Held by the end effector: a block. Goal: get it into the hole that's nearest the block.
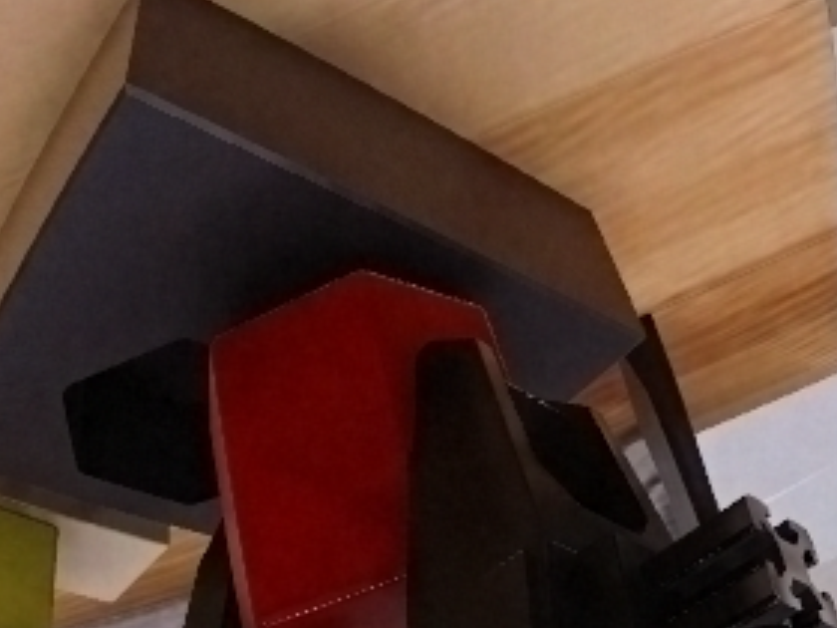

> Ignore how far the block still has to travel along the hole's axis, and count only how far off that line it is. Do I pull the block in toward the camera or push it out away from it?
Push it out away from the camera, 22 mm.
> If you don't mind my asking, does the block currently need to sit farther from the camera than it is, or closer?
farther
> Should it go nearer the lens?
No
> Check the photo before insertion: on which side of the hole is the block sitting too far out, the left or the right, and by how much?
The right, 24 mm
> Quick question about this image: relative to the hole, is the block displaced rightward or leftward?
It's displaced rightward.
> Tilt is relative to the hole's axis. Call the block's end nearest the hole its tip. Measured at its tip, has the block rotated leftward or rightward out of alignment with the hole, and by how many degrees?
Leftward, 7°
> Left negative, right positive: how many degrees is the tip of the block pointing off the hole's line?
-7°
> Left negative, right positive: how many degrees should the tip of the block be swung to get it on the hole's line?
7°
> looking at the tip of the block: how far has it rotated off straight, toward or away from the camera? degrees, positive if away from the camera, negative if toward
-6°
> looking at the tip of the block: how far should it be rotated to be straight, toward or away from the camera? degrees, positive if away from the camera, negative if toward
+6°
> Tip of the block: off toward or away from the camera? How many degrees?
Toward, 6°
